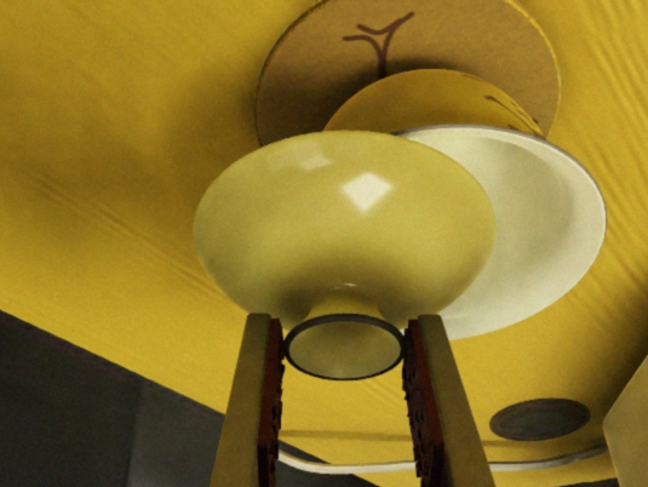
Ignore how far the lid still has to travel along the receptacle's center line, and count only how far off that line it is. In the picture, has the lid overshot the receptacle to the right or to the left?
It has overshot to the left.
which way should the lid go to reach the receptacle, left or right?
right
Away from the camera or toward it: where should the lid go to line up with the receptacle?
Away from it
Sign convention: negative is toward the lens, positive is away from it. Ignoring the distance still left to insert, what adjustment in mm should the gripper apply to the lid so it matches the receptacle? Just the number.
16.2
